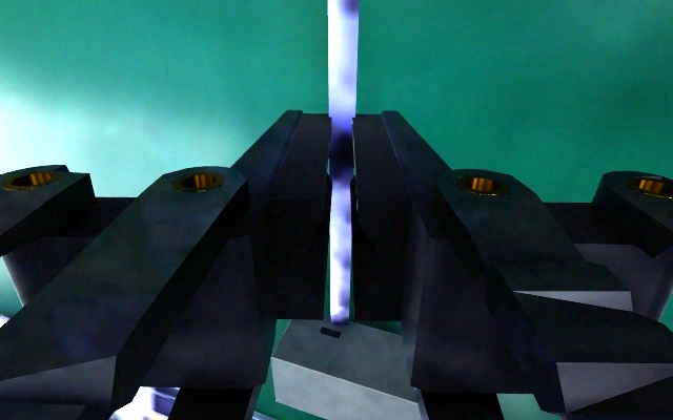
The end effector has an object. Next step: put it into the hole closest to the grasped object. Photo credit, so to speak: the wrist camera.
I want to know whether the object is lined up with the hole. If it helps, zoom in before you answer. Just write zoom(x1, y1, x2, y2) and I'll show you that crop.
zoom(270, 260, 380, 370)
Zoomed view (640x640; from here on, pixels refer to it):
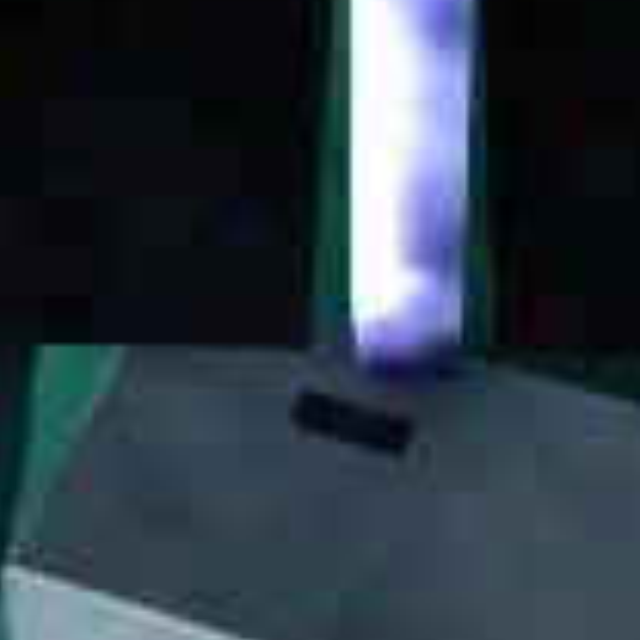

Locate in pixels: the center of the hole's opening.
(352, 423)

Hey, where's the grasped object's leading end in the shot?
(408, 368)

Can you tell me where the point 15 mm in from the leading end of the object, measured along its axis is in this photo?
(409, 207)

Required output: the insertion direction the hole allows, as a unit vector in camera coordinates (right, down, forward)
[-0.03, 0.80, 0.60]

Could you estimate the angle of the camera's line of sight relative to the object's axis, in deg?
38

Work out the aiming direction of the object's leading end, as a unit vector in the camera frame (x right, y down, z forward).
[0.00, 0.80, 0.59]

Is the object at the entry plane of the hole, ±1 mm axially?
Yes

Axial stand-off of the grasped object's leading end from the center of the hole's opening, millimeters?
0.6 mm

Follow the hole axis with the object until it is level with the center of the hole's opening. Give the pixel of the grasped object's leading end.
(407, 374)

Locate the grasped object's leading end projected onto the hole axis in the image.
(352, 417)

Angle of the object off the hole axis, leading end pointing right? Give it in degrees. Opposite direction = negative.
1

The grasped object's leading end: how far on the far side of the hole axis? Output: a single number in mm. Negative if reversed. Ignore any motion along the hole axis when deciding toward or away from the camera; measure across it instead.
3.8

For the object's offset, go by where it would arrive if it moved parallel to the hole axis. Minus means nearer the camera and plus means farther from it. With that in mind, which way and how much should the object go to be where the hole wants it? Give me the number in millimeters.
-3.8 mm

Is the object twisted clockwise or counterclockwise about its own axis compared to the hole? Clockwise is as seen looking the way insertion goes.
Counterclockwise
